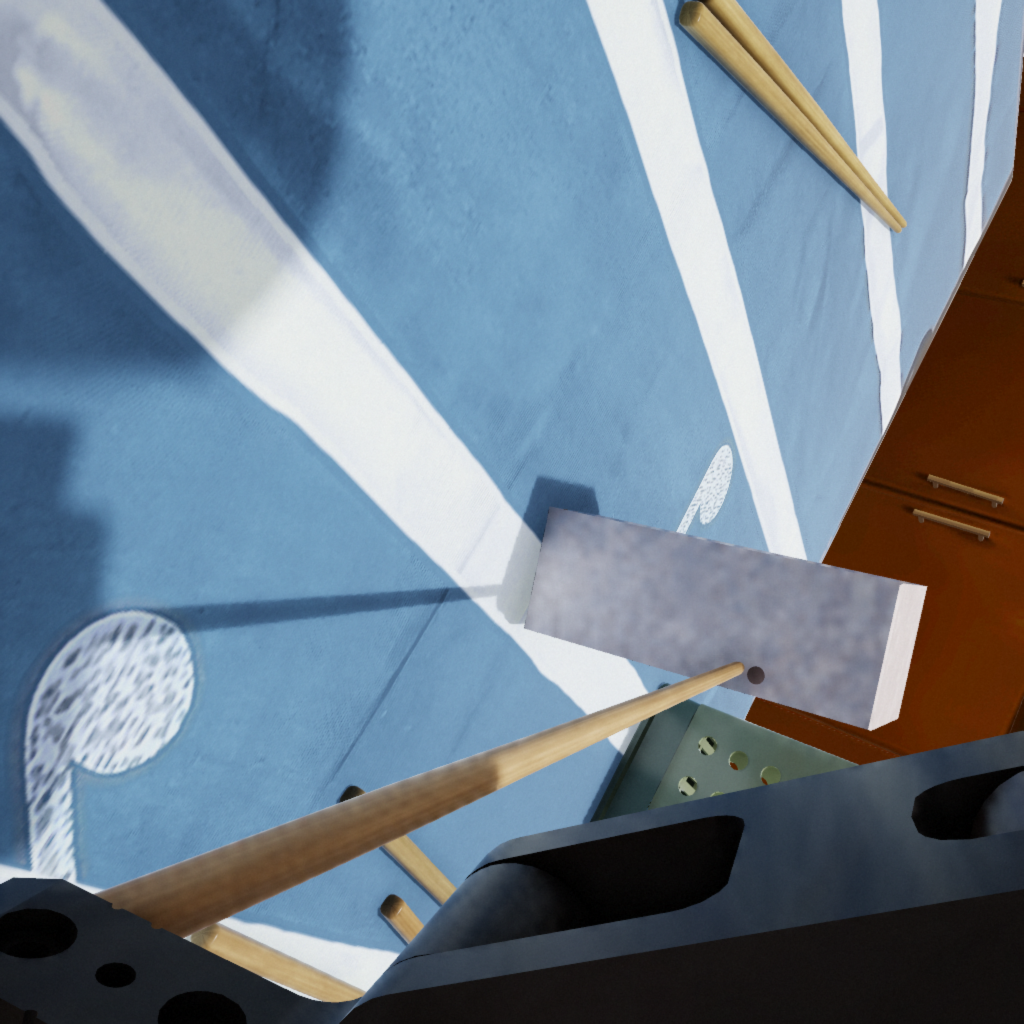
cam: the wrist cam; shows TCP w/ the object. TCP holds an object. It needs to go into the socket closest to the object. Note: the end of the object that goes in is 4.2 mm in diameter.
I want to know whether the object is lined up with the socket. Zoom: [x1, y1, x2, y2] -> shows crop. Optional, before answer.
[690, 620, 790, 720]
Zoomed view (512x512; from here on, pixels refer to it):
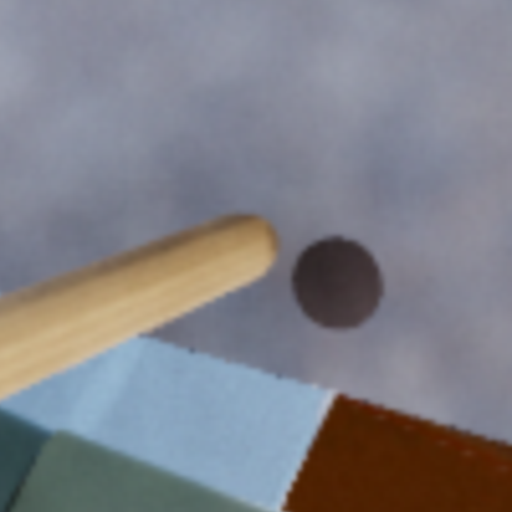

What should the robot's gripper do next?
Swing the object's tail end 5° up in the image, pivoting on its leading end. Shift the object 3.0 mm down in the image and 3.7 mm towards the camera. Then slide it straight in.

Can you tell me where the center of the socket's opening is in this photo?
(337, 283)

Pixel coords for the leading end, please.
(256, 240)

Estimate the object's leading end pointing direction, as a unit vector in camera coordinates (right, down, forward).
[0.50, 0.00, 0.86]

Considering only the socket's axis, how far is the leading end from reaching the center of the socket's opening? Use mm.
1.2 mm

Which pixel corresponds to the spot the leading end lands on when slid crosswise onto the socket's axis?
(330, 284)

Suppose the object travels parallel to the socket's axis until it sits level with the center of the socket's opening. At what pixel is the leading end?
(263, 239)

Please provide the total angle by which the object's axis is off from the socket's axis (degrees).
5°
